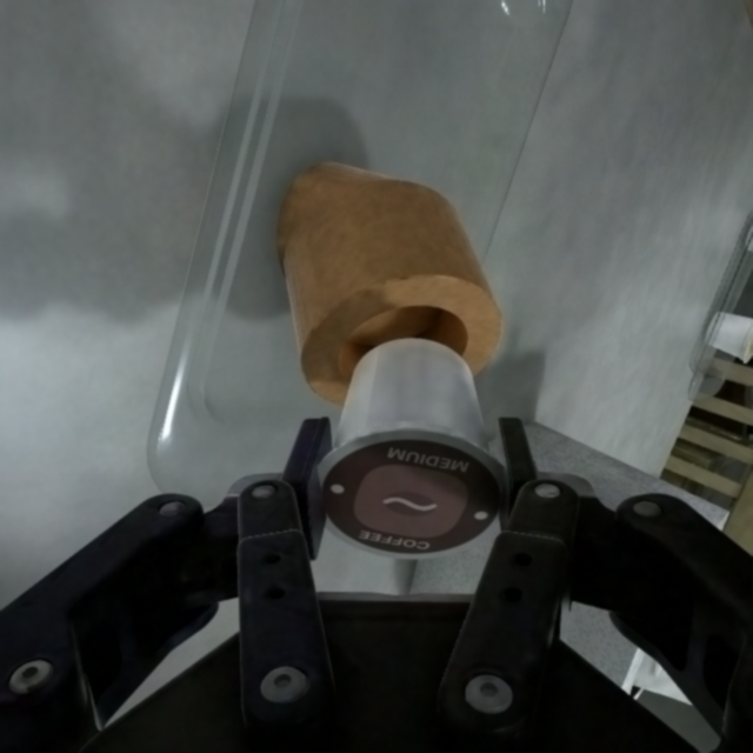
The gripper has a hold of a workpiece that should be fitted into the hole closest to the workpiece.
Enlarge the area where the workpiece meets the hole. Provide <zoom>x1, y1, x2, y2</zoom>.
<zoom>280, 300, 620, 640</zoom>
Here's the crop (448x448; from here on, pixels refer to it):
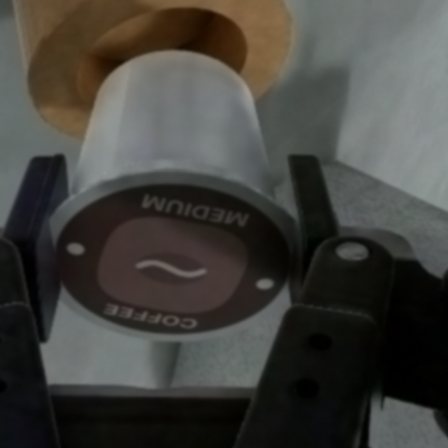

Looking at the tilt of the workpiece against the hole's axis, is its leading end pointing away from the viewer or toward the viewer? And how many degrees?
15° away

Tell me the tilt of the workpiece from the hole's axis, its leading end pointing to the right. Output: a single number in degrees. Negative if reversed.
11

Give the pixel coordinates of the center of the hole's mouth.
(163,68)

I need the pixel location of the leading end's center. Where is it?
(174,112)

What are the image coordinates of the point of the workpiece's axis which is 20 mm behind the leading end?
(172,175)

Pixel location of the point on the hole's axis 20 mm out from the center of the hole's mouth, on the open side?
(183,136)

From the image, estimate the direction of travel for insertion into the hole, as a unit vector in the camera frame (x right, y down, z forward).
[-0.20, -0.78, 0.60]

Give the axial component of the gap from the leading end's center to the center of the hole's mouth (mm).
13.1

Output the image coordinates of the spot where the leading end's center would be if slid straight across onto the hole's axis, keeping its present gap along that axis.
(175,112)

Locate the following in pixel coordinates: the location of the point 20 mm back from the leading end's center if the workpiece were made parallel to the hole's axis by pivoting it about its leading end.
(195,186)

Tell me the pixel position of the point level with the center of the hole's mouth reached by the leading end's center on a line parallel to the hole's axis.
(161,68)
